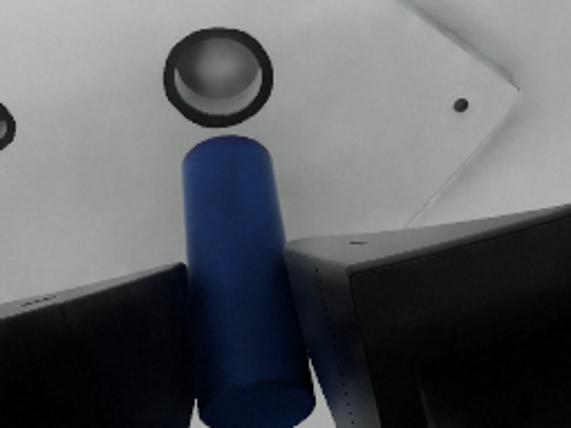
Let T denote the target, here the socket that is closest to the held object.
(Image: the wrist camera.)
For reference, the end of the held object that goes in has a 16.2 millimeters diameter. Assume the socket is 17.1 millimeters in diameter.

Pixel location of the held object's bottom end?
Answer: [226, 166]
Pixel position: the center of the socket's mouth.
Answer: [218, 77]
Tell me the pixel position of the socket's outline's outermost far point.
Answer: [219, 116]
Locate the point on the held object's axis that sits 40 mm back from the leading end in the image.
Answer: [251, 356]
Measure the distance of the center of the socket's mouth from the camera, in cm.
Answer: 17.6 cm
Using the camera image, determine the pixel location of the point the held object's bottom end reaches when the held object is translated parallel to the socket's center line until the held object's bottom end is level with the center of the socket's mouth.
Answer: [224, 105]
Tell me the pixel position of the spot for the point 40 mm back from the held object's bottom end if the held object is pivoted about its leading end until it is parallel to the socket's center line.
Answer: [232, 313]
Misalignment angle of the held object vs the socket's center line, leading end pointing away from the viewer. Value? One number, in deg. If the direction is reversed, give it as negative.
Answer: -13.9
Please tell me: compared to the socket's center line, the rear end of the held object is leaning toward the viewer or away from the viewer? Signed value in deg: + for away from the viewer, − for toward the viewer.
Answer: 13.9
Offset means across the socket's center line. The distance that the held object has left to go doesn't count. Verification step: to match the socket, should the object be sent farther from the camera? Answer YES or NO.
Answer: NO
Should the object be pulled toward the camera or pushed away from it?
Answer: pulled
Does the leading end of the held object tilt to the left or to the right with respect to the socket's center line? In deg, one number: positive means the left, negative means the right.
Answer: 3.5
